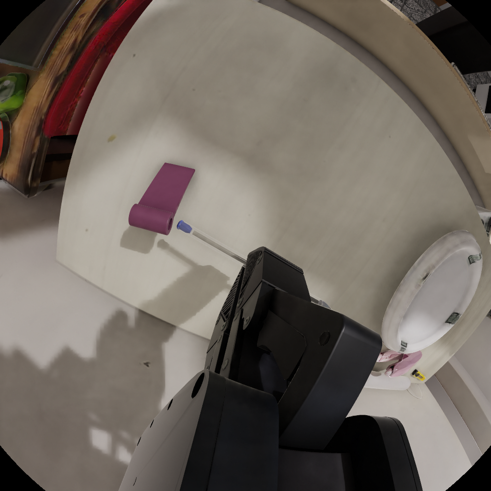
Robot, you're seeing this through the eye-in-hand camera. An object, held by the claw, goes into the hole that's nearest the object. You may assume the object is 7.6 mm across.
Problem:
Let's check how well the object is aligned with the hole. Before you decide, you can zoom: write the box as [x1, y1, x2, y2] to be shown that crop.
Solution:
[130, 170, 230, 270]
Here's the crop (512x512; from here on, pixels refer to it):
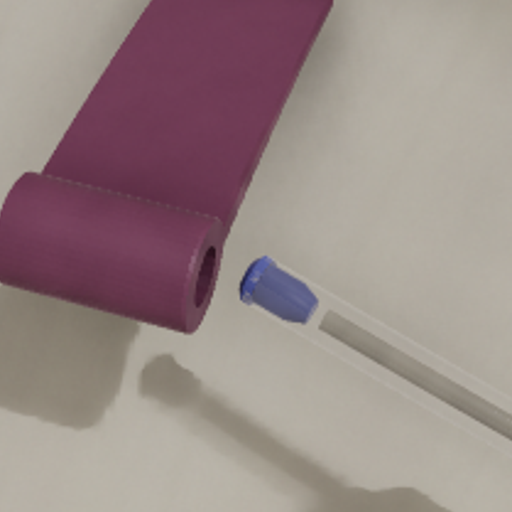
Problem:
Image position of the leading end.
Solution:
(248, 274)
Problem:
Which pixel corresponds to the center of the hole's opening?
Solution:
(205, 276)
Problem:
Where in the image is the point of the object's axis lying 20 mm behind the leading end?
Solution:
(365, 343)
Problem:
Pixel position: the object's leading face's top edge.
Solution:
(261, 251)
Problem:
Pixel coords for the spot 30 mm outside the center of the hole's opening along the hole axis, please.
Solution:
(411, 330)
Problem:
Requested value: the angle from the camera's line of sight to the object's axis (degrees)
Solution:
78
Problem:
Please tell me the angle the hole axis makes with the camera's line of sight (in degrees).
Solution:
77
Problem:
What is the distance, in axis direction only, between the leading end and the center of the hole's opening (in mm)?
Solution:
5
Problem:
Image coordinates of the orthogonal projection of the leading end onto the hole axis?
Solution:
(235, 284)
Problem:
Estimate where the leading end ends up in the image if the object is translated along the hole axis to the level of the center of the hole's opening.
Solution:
(218, 267)
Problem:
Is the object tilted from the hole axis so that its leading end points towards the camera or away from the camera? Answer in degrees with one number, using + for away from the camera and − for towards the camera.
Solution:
+2
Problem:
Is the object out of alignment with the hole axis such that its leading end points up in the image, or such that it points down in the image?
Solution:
up
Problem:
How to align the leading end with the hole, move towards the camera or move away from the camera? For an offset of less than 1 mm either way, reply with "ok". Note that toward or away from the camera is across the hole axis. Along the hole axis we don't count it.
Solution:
towards
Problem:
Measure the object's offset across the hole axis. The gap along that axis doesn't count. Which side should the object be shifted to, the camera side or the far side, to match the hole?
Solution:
The camera side, 7 mm.
